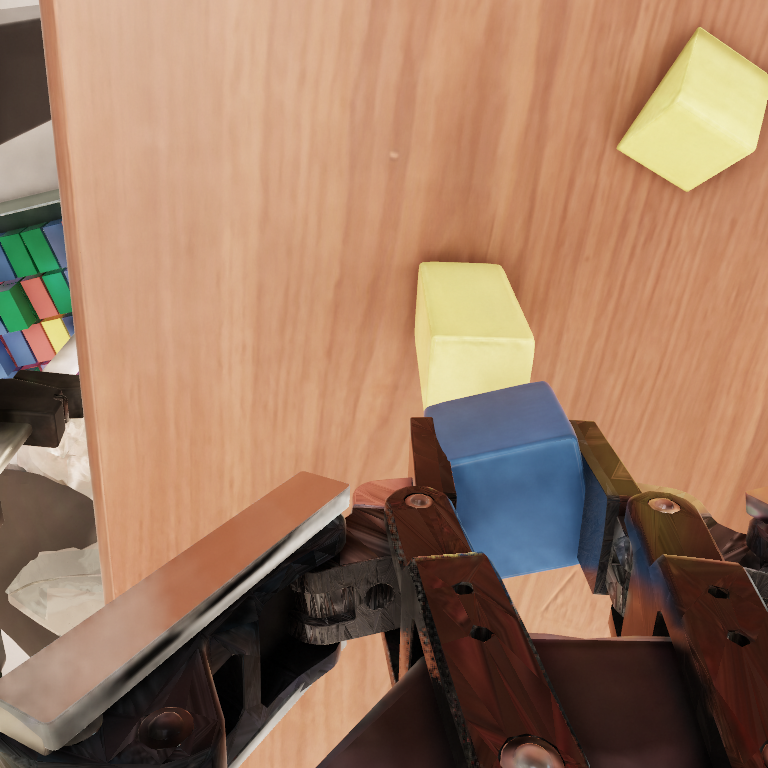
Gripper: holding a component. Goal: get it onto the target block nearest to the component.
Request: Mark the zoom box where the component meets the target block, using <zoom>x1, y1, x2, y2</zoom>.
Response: <zoom>280, 220, 650, 590</zoom>
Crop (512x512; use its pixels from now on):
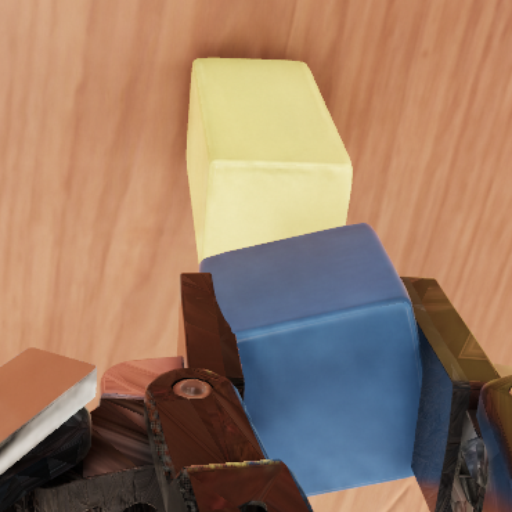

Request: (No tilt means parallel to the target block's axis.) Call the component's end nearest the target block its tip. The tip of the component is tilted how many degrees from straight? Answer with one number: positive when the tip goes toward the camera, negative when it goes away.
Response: -8°

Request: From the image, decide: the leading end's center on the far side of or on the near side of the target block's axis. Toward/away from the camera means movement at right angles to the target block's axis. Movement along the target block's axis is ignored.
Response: Near side

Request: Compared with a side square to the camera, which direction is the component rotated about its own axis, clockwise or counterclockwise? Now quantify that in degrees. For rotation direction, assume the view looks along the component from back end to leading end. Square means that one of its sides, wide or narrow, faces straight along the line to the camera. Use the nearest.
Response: Clockwise, 4°

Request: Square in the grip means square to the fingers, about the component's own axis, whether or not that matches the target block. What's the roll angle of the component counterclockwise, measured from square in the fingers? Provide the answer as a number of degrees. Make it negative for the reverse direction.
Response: 15

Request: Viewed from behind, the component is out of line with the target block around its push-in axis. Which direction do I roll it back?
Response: Clockwise

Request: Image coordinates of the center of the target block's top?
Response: (275, 228)

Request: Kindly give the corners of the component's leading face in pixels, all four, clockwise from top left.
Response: (194, 254), (370, 216), (396, 371), (230, 404)

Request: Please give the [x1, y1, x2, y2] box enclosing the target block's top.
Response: [199, 161, 356, 289]

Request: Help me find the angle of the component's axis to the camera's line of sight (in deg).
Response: 28°

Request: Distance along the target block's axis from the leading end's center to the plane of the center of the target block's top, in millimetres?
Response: 34 mm

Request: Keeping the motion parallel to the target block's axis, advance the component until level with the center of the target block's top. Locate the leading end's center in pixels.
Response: (272, 218)
